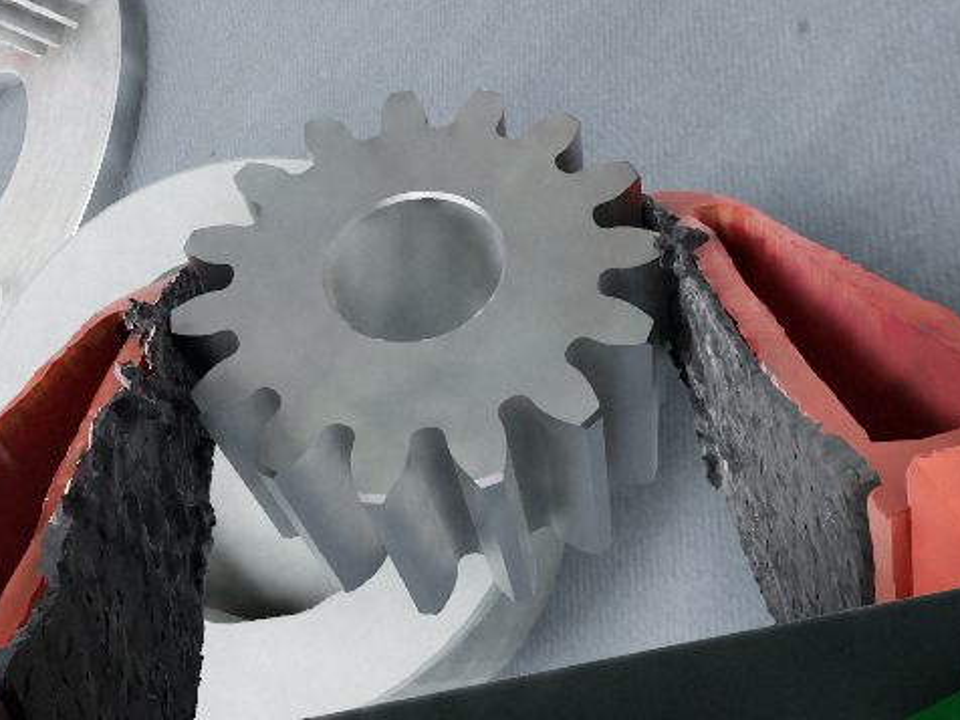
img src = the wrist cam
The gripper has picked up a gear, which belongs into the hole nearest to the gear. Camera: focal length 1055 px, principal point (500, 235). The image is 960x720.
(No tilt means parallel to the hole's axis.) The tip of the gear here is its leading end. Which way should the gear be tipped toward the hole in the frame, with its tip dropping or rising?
rising
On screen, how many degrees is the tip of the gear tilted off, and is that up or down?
19°, down
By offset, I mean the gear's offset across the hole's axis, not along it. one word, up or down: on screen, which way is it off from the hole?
down
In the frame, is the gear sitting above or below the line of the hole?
Below
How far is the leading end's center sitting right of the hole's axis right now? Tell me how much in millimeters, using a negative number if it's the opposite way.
28
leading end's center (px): (457, 407)
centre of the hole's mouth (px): (250, 423)
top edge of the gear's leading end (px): (469, 243)
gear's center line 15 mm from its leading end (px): (433, 328)
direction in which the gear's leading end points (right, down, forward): [0.11, 0.61, 0.78]
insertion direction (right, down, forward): [0.04, 0.32, 0.95]
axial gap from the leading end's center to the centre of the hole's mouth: 25 mm
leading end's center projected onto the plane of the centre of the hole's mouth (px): (472, 440)
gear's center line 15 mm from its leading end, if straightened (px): (444, 380)
